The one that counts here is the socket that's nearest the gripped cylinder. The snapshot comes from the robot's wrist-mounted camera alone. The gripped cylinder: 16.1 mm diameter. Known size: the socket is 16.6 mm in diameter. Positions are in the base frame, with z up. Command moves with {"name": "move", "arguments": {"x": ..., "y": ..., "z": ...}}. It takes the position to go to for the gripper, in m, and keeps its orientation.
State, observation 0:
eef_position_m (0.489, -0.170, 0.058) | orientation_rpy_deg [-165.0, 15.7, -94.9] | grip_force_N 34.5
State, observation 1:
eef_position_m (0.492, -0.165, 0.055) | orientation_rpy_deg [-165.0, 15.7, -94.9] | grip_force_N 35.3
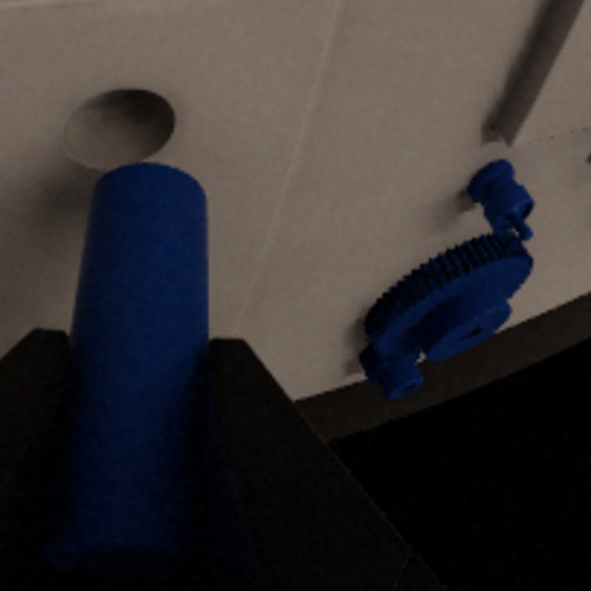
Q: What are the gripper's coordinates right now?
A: (0.492, -0.165, 0.055)
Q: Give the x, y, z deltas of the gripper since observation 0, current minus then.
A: (0.003, 0.005, -0.003)
